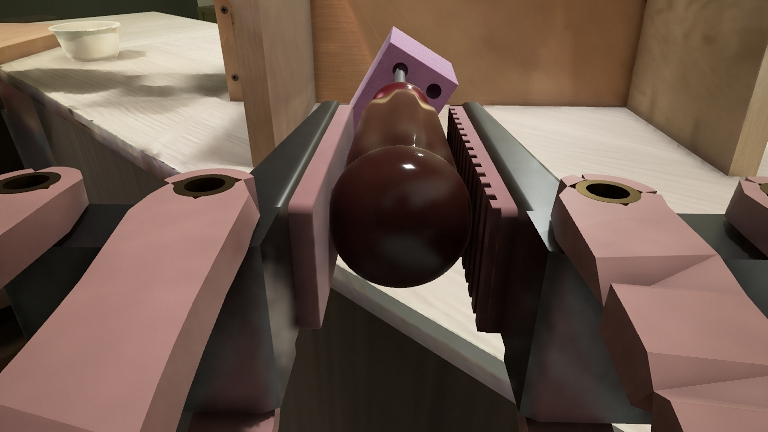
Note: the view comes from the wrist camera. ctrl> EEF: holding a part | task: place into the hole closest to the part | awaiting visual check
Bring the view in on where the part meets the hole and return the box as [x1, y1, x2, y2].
[360, 20, 460, 120]
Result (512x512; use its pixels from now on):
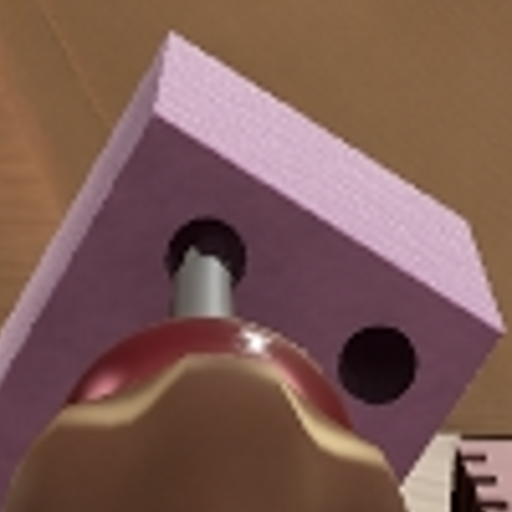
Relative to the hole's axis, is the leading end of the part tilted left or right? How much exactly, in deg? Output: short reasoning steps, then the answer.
Leading end at (202, 274)
50 mm back along its center line: (202, 348)
If it were straight, that would be at (191, 414)
The difference has a component of 9.7 px right
At about 11.79 px/mm, that's 9.7 / 11.79 = 0.8 mm
Its tail end leans asin(0.8 / 50) = 1° that way, so its leading end points left
=> 1° left
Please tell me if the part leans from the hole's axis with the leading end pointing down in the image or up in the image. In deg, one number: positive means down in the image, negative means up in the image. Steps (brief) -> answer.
Leading end at (202, 274)
50 mm back along its center line: (202, 348)
If it were straight, that would be at (191, 414)
The difference has a component of 65.4 px up in the image
At about 11.73 px/mm, that's 65.4 / 11.73 = 5.6 mm
Its tail end leans asin(5.6 / 50) = 6° that way, so its leading end points down in the image
=> 6
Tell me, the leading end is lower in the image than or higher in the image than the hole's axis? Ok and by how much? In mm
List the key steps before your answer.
Leading end at (202, 274), hole at (206, 259)
Gap along the axis ≈ 14.8 mm
Pushed straight in, it lands at (204, 241)
Its miss has a component of 17.9 px up in the image
Scale that way ≈ 9.38 px/mm
Offset = 17.9 / 9.38 = 1.9 mm
=> 1.9 mm higher
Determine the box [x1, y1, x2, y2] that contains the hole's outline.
[166, 217, 246, 300]
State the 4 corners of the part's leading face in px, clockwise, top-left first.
(190, 242), (232, 261), (214, 305), (172, 287)
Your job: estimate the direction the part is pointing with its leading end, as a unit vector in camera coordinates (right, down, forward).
[0.03, -0.41, 0.91]
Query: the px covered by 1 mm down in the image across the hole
9.3
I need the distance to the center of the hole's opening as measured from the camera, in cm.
27.2 cm
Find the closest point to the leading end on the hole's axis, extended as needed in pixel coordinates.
(203, 292)
